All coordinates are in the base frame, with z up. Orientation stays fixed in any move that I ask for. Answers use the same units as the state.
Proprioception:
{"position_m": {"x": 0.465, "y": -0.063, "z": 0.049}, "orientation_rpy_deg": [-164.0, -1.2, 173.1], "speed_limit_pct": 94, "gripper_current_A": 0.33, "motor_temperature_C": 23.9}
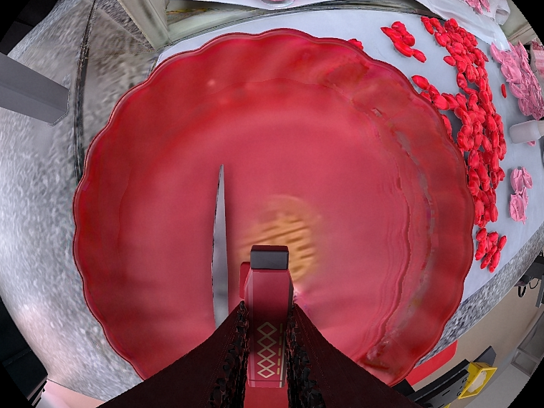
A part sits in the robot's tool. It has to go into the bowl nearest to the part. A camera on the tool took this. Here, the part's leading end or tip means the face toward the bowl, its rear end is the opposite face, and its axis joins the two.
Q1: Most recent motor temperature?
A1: 23.9 C
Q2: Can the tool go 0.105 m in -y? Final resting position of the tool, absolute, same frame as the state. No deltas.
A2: {"x": 0.465, "y": -0.168, "z": 0.049}
